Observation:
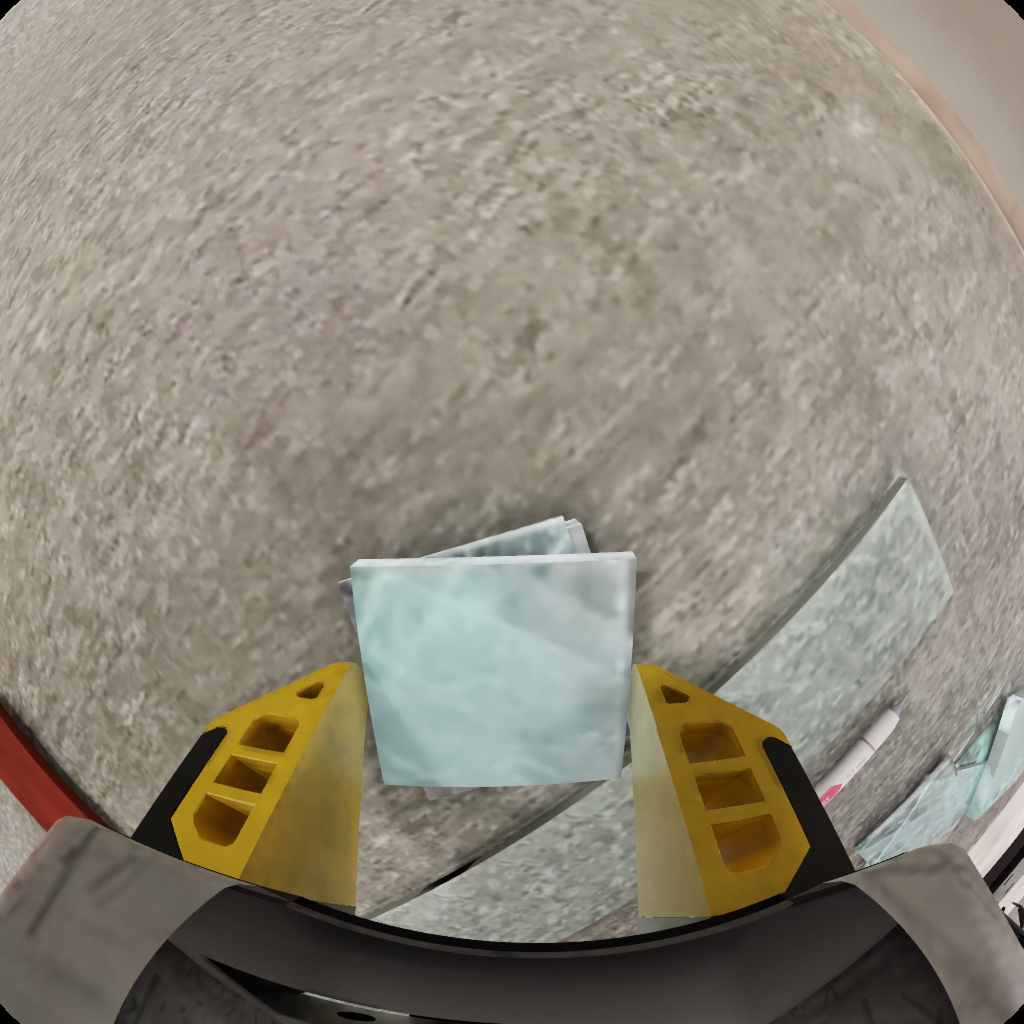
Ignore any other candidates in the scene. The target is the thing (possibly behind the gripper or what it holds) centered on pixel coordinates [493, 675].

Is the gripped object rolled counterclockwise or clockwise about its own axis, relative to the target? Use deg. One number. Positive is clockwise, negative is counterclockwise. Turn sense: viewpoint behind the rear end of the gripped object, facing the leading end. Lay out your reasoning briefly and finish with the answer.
Across its leading end, its midline runs from [371, 676] to [626, 678]
Matched to the target, that would run from [379, 703] to [623, 649]
So it's rolled about 15° clockwise
Final answer: 15
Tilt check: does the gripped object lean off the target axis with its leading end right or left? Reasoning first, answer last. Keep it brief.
Leading end at [495, 681]
10 mm back along its center line: [492, 702]
If it were straight, that would be at [496, 699]
The difference has a component of 4.8 px left
At about 4.32 px/mm, that's 4.8 / 4.32 = 1.1 mm
Its rear end leans asin(1.1 / 10) = 6° that way, so its leading end points right
Final answer: Right
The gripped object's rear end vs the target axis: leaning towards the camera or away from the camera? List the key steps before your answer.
Leading end at [495, 681]
10 mm back along its center line: [492, 702]
If it were straight, that would be at [496, 699]
The difference has a component of 3.6 px away from the camera
At about 3.73 px/mm, that's 3.6 / 3.73 = 1.0 mm
Its rear end leans asin(1.0 / 10) = 6° that way, so its leading end points towards the camera
Final answer: Away
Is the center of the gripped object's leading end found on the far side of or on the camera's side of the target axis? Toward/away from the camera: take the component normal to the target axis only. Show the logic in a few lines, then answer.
Leading end at [495, 681], target at [493, 675]
Gap along the axis ≈ 11.7 mm
Pushed straight on, it lands at [494, 663]
Its miss has a component of 12.2 px towards the camera
Scale that way ≈ 3.28 px/mm
Offset = 12.2 / 3.28 = 3.7 mm
Final answer: Camera's side
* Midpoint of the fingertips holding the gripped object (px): [492, 677]
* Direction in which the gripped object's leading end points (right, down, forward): [0.05, -0.20, 0.98]
